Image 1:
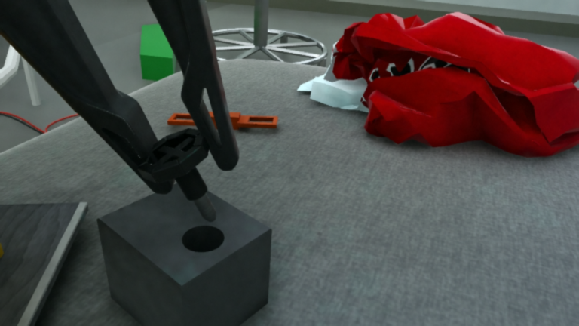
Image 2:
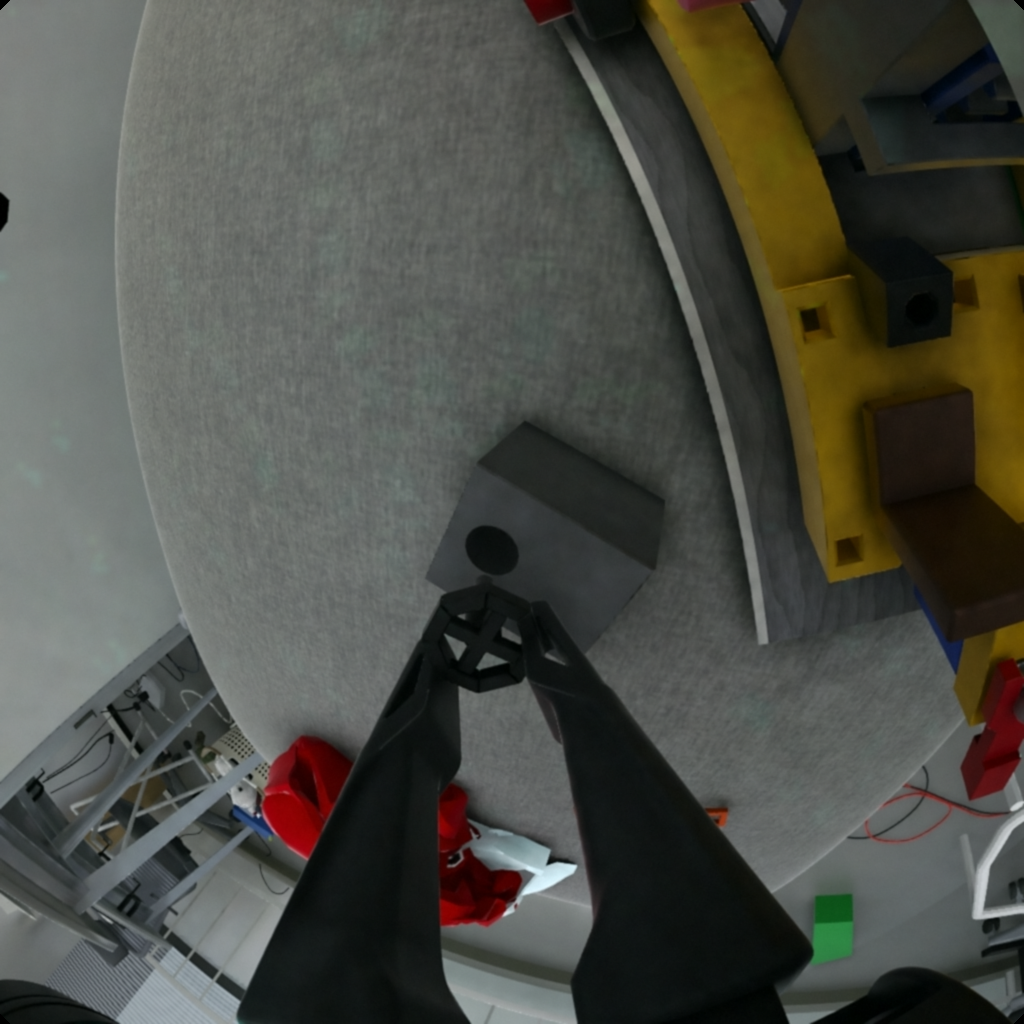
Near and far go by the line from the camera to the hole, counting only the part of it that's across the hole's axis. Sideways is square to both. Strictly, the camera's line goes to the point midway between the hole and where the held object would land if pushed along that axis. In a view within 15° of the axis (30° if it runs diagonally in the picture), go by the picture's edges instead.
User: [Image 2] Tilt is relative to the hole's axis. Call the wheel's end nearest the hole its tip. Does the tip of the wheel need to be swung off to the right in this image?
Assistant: Yes.

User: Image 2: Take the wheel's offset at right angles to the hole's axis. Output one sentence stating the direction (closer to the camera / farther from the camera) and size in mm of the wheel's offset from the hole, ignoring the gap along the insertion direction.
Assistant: The wheel is 5.3 mm farther from the camera.

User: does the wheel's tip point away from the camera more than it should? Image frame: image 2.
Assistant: yes

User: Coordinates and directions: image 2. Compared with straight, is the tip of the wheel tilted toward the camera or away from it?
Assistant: The tip is tilted 20° away from the camera.
